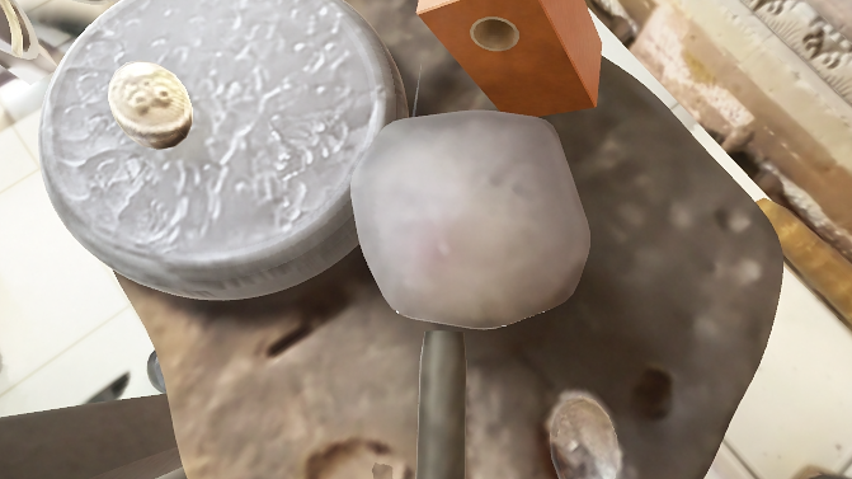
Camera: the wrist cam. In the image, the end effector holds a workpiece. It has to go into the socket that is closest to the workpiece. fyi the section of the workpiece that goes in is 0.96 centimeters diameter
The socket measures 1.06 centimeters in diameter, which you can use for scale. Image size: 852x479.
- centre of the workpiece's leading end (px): (444, 332)
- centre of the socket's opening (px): (494, 34)
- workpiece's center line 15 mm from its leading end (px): (442, 406)
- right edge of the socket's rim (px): (515, 38)
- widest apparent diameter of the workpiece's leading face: 41 px
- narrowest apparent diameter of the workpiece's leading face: 2 px
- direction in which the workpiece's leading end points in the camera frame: [0.02, -0.97, 0.26]
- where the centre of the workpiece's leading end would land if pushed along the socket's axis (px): (492, 38)
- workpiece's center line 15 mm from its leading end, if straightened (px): (432, 405)
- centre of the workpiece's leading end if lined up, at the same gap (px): (445, 331)
